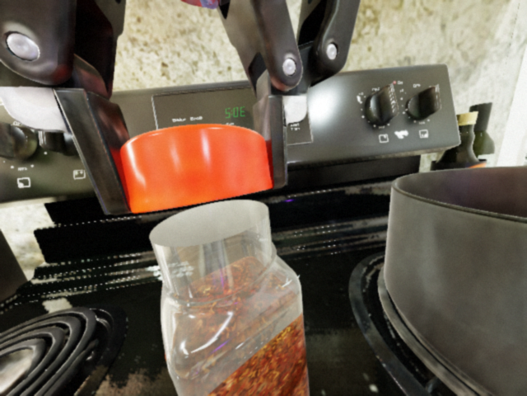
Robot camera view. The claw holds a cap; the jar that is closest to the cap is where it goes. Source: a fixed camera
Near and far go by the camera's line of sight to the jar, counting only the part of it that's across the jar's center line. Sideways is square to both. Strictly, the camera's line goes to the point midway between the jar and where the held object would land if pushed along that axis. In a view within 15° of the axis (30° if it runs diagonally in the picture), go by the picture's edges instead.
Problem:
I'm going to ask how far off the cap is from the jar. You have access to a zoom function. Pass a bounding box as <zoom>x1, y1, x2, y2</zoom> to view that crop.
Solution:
<zoom>80, 110, 330, 360</zoom>
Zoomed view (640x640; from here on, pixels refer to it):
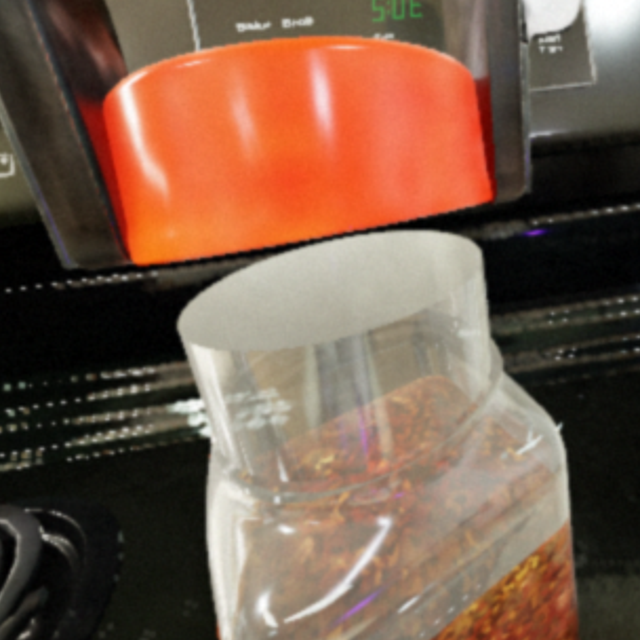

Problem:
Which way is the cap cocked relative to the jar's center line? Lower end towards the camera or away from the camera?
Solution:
Towards

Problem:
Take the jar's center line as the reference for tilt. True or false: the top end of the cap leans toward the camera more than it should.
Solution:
False

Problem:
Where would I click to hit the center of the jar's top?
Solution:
[343, 271]

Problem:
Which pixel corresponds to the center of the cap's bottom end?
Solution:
[336, 228]

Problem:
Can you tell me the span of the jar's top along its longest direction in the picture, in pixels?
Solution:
313

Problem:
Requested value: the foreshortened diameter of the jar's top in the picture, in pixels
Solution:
96

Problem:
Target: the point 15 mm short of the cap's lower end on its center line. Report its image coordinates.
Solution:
[320, 142]

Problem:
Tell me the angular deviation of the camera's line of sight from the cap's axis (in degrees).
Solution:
88

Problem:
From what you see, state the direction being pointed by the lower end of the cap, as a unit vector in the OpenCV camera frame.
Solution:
[0.16, 0.98, 0.08]

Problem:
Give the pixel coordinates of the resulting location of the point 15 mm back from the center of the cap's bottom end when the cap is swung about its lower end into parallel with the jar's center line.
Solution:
[318, 141]
